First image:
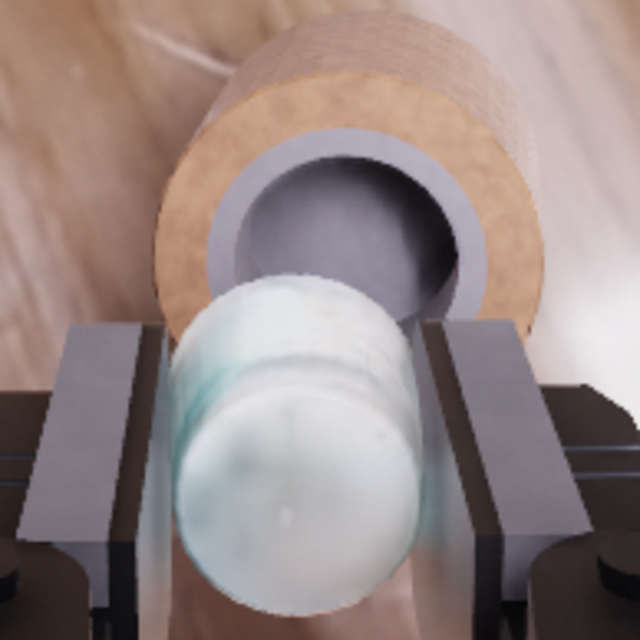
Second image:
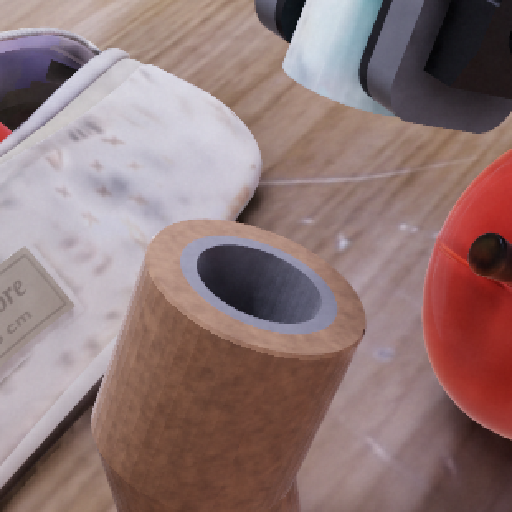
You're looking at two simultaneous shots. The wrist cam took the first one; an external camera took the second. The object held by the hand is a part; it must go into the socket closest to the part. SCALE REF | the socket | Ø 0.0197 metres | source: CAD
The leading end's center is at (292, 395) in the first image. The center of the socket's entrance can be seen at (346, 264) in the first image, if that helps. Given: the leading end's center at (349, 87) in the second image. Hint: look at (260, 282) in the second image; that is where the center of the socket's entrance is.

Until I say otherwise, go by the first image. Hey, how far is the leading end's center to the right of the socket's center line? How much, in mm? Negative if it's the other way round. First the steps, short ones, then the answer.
Leading end at (292, 395), socket at (346, 264)
Gap along the axis ≈ 32.9 mm
Pushed straight in, it lands at (328, 267)
Its miss has a component of 15.8 px to the left
Scale that way ≈ 11.44 px/mm
Offset = 15.8 / 11.44 = 1.4 mm
Answer: -1.4
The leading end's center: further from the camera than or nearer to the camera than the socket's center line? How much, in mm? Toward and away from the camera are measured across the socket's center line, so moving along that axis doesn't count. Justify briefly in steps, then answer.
The first image: leading end at (292, 395), socket at (346, 264)
The second image: leading end at (349, 87), socket at (260, 282)
Let g be the gap along the axis, d the offset away from the first image's camera, and s the offset to the right in the first image
s ≈ -1.4 mm
In the first image it looks 10.2 mm out along the axis: 0.29 g + 0.96 d + 0.01 s = 10.2
In the second image it looks 28.3 mm out along the axis: 0.87 g + 0.23 d + 0.43 s = 28.3
Solving: g = 33.0 mm, d = 0.7 mm
Answer: 0.7 mm further
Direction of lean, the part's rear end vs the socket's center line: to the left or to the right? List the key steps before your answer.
Leading end at (292, 395)
10 mm back along its center line: (295, 446)
If it were straight, that would be at (279, 444)
The difference has a component of 16.8 px to the right
At about 14.63 px/mm, that's 16.8 / 14.63 = 1.1 mm
Its rear end leans asin(1.1 / 10) = 6° that way, so its leading end points to the left
Answer: right
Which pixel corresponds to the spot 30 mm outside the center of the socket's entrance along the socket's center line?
(316, 378)
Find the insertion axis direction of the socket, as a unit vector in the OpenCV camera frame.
[0.08, -0.23, 0.97]
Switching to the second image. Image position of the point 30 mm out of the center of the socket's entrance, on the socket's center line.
(333, 101)
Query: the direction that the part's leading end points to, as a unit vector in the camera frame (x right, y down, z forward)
[-0.32, 0.83, 0.46]
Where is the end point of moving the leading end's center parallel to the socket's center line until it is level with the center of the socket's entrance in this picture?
(266, 288)
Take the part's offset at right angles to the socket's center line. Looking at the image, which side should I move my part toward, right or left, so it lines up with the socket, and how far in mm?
Left, 1.2 mm
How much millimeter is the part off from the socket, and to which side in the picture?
1.2 mm to the right
